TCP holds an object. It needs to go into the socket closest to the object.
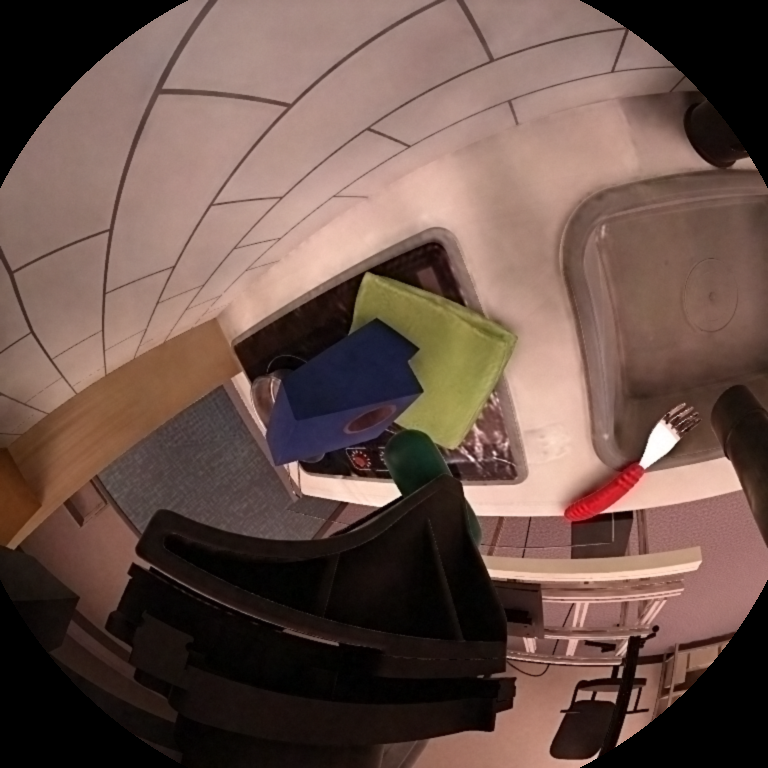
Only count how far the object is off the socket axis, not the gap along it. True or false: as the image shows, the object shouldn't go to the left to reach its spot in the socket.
False

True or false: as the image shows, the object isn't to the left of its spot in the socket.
True

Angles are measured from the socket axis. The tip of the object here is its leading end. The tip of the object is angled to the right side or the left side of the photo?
It is angled to the left side.

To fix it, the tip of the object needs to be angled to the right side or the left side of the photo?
It needs to be angled to the right side.

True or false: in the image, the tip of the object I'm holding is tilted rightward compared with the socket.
False

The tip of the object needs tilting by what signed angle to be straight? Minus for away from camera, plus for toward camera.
-3°

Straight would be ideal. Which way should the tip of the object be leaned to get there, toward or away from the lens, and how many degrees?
Away from the lens, 3°

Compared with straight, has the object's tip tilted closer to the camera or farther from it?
Closer to the camera.

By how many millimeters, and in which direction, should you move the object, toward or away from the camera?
14.4 mm away from the camera

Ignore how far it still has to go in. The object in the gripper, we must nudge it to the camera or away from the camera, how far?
Away from the camera, 14.4 mm.

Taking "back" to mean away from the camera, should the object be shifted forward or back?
back
